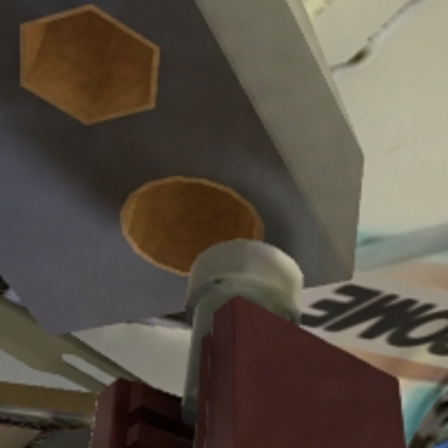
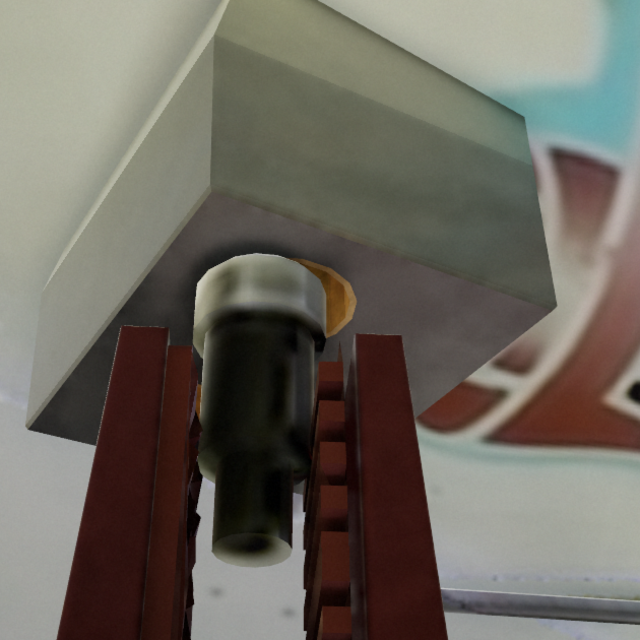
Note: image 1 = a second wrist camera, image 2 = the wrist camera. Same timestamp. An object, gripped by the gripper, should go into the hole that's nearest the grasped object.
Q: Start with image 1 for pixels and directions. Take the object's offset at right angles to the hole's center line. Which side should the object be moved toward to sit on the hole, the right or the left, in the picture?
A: left
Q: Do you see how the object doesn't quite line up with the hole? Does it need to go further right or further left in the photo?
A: It needs to go further left.
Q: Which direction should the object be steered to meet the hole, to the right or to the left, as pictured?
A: It should be steered to the left.
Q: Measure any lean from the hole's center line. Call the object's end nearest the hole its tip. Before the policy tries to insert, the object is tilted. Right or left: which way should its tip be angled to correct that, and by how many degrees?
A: Right, 2 degrees
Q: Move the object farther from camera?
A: No
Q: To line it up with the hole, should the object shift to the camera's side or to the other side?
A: the camera's side
